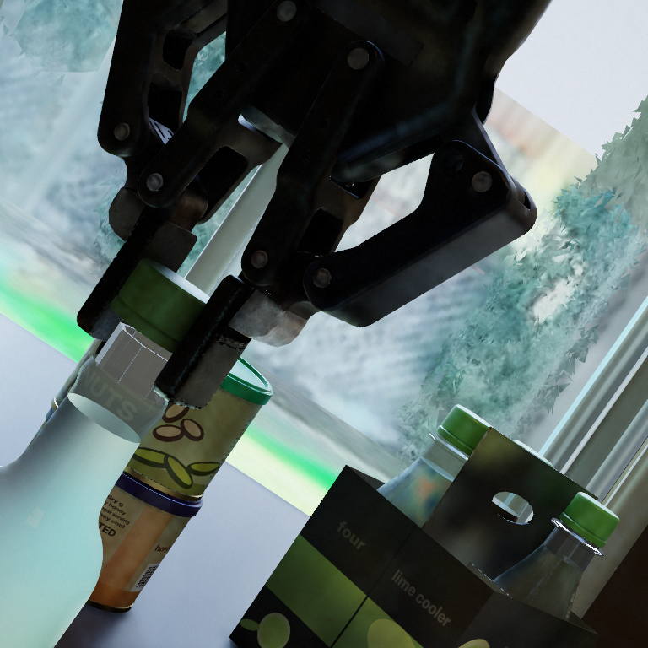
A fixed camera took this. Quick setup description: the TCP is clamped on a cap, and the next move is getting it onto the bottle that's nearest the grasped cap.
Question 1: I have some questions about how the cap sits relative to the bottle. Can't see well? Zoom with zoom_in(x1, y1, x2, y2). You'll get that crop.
zoom_in(70, 270, 200, 400)
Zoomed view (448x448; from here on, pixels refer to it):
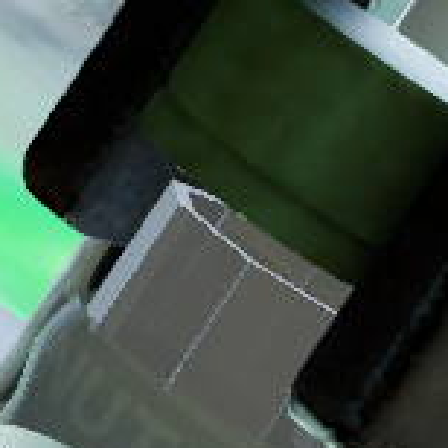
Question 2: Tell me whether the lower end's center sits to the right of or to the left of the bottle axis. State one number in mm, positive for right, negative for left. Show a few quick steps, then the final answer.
Lower end at [283, 217], bottle at [286, 260]
Gap along the axis ≈ 2.8 mm
Pushed straight on, it lands at [263, 246]
Its miss has a component of 27.1 px left
Scale that way ≈ 12.7 px/mm
Offset = 27.1 / 12.7 = 2.1 mm
So: -2.1
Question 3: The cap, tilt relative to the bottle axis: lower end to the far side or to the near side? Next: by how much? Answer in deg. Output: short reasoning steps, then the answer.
If it were straight, the cap would be seen about 82° from end-on
It's seen about 82° from end-on
Its rear end leans 82 - 82 = 0°
So: 0°
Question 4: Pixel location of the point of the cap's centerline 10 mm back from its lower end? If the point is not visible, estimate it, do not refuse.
[354, 113]
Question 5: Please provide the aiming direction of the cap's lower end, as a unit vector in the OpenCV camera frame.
[-0.57, 0.82, 0.07]
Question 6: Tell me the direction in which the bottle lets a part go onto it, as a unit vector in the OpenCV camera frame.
[-0.56, 0.82, 0.08]
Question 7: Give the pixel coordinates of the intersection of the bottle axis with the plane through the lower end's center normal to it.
[306, 231]
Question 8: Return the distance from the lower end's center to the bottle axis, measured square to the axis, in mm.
2.3
